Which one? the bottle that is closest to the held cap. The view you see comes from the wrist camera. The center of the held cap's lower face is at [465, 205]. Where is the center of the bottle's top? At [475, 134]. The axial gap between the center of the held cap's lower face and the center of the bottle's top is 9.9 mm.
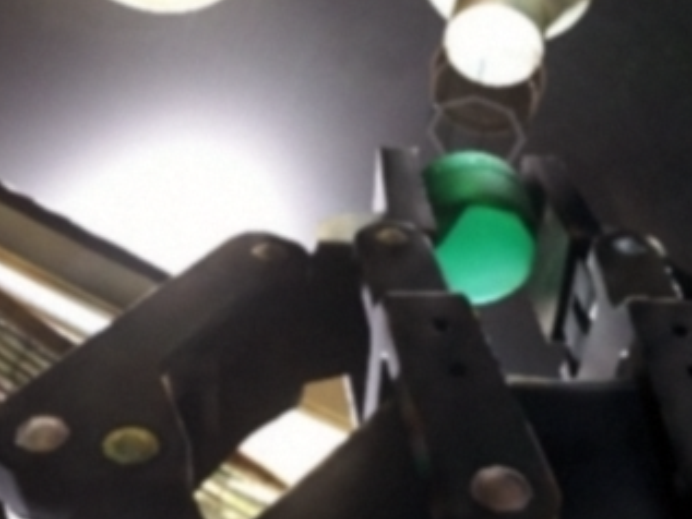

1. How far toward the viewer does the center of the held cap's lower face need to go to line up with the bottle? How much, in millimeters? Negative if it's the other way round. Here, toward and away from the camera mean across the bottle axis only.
11
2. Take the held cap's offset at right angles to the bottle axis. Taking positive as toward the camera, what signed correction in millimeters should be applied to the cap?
+11 mm
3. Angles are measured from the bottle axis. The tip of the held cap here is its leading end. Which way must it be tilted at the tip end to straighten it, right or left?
right
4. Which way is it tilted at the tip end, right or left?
left
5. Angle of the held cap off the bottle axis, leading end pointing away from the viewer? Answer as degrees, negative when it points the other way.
17.7
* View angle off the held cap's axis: 32.9 deg
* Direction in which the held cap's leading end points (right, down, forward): [0.04, -0.51, 0.86]
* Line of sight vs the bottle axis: 43.1 deg
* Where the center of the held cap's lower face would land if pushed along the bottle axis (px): [472, 171]
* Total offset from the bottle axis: 11 mm
